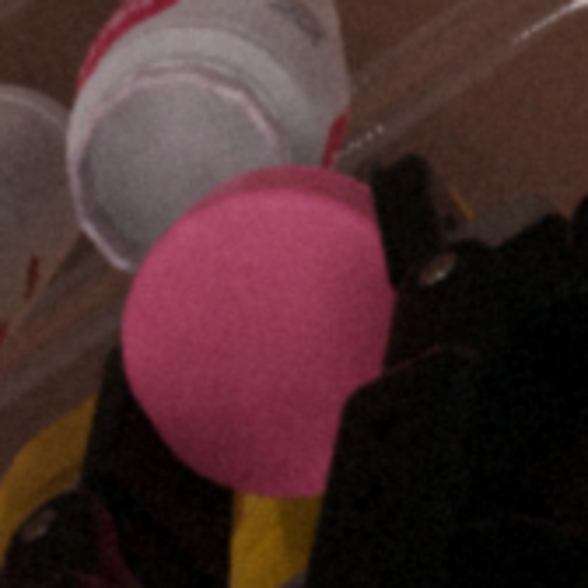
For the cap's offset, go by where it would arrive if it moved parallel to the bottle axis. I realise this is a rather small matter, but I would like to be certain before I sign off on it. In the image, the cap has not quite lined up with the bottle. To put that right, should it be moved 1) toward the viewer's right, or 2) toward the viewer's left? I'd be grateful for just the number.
2
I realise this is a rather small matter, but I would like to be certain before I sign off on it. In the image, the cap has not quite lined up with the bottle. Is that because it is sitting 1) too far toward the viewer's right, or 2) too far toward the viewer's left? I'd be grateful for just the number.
1
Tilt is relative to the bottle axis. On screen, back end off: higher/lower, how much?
Higher, 3.4°
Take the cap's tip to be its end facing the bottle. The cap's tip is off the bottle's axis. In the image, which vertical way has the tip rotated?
Down
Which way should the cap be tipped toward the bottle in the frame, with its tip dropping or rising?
rising
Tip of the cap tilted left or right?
Right
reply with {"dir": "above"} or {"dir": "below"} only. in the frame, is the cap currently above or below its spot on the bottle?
{"dir": "below"}
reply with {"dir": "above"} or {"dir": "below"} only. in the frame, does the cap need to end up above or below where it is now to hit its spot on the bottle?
{"dir": "above"}
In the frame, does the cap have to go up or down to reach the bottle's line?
It has to go up in the frame.
